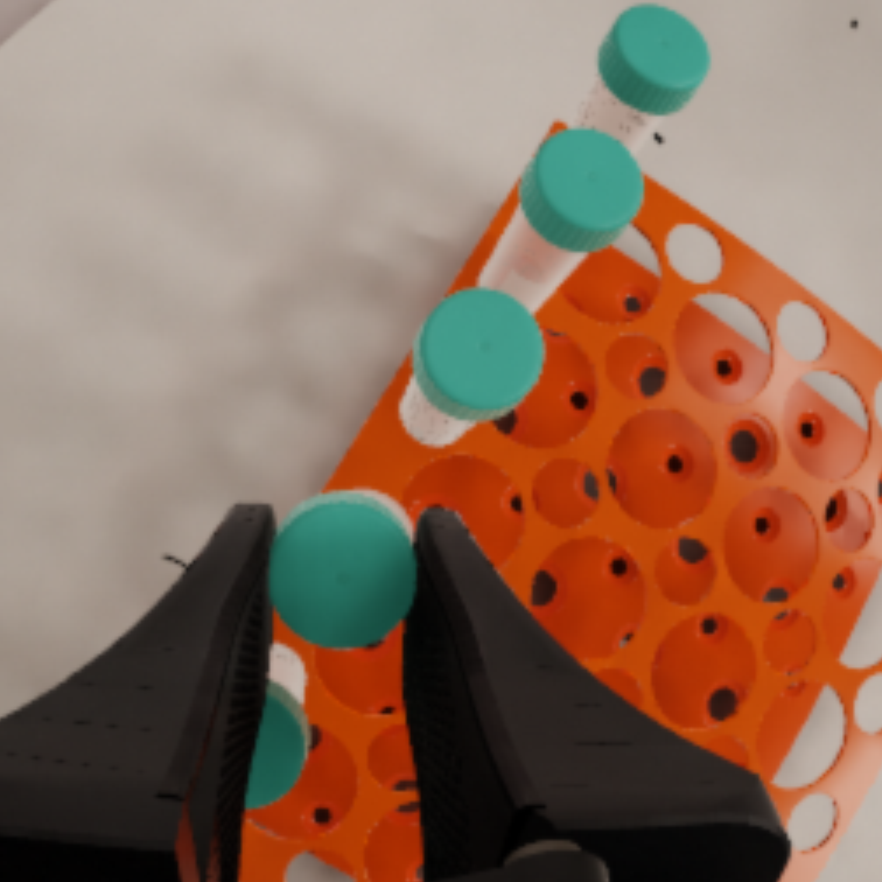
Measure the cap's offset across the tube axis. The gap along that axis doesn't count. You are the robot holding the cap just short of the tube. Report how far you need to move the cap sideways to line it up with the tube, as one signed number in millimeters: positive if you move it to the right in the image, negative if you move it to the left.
+3.1 mm
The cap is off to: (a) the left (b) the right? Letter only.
a
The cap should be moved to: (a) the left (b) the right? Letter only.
b
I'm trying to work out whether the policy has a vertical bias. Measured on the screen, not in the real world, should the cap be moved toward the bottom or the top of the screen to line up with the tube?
Top
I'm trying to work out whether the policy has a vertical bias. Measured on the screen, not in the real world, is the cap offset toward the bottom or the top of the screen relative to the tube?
Bottom
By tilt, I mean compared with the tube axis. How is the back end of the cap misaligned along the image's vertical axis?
Tilted down
